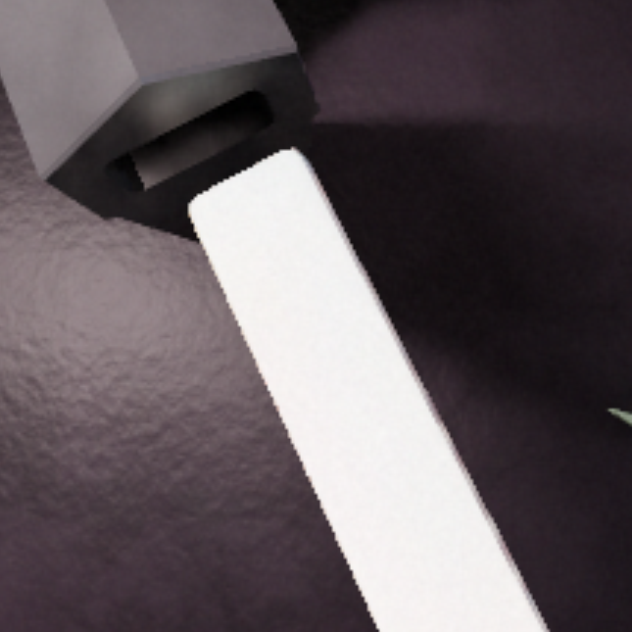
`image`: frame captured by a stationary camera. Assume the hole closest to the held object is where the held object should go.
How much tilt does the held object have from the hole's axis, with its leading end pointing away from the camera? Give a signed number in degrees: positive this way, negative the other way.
-3
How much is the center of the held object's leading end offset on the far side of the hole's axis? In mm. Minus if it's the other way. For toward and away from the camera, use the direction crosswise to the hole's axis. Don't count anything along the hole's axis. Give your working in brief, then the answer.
Leading end at (243, 176), hole at (192, 143)
Gap along the axis ≈ 5.7 mm
Pushed straight in, it lands at (219, 125)
Its miss has a component of 4.7 px towards the camera
Scale that way ≈ 4.37 px/mm
Offset = 4.7 / 4.37 = 1.1 mm
Final answer: -1.1
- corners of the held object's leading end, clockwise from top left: (180, 201), (295, 139), (304, 152), (195, 210)
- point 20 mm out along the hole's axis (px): (279, 332)
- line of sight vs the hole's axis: 66°
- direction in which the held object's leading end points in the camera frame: [-0.43, -0.86, 0.28]
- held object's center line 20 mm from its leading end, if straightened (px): (338, 374)
